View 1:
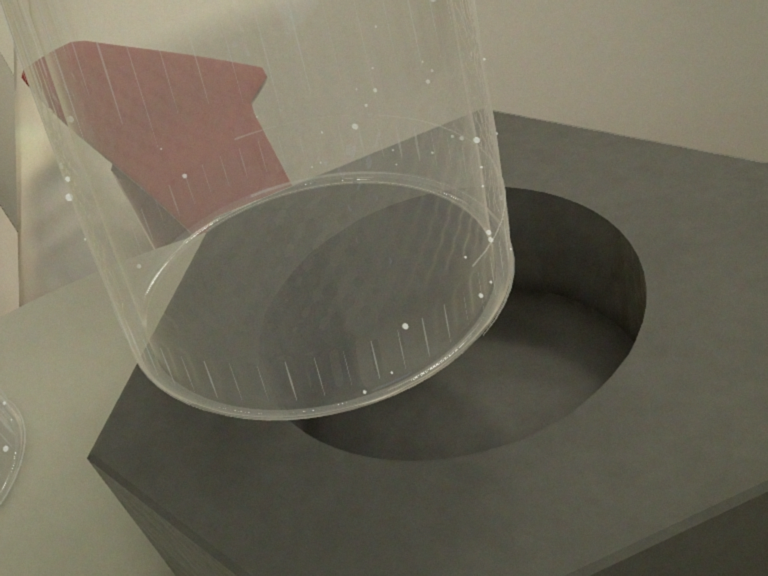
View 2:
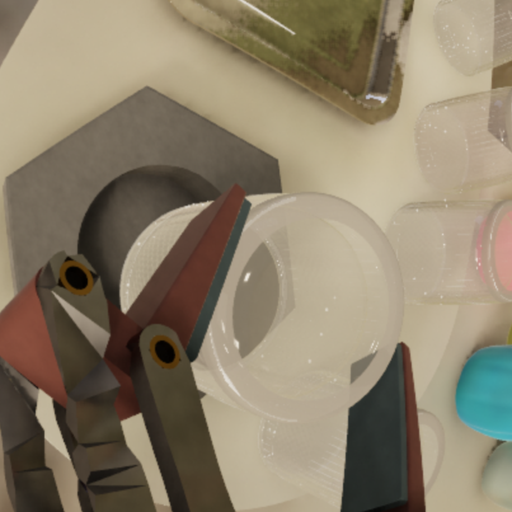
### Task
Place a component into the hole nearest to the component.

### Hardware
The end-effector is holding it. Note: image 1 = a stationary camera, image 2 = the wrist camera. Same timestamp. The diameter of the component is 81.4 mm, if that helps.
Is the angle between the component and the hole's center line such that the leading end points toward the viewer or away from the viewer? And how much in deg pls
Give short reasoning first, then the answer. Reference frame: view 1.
If it were straight, the component would be seen about 53° from end-on
It's seen about 54° from end-on
Its back end leans 54 - 53 = 1° away from the viewer, so its leading end points toward the viewer
=> Toward, 1 deg
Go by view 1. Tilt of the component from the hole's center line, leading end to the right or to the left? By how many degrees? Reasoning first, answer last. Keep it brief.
Leading end at (319, 279)
50 mm back along its center line: (261, 56)
If it were straight, that would be at (235, 66)
The difference has a component of 28.1 px to the right
At about 5.72 px/mm, that's 28.1 / 5.72 = 4.9 mm
Its back end leans asin(4.9 / 50) = 6° that way, so its leading end points to the left
=> Left, 6 deg
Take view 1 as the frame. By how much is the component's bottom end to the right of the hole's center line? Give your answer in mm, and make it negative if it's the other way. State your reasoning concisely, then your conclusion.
Leading end at (319, 279), hole at (442, 302)
Gap along the axis ≈ 10.6 mm
Pushed straight in, it lands at (334, 315)
Its miss has a component of 107.1 px to the left
Scale that way ≈ 4.65 px/mm
Offset = 107.1 / 4.65 = 23.0 mm
=> -23.0
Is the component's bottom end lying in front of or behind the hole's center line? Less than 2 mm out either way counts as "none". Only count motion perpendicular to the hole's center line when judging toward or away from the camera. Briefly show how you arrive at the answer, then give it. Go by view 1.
View 1: leading end at (319, 279), hole at (442, 302)
View 2: leading end at (207, 292), hole at (165, 253)
Let g be the gap along the axis, d the offset away from view 1's camera, and s the offset to the right in view 1
s ≈ -23.0 mm
In view 1 it looks 11.7 mm out along the axis: 0.76 g + 0.65 d + 0.05 s = 11.7
In view 2 it looks 16.4 mm across the axis (down is positive): 0.91 d - 0.41 s = 16.4
Solving: g = 10.4 mm, d = 7.7 mm
=> Behind
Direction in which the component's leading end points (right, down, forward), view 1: [0.16, 0.77, 0.61]
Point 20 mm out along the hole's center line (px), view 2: (181, 254)
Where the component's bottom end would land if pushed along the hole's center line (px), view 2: (197, 290)
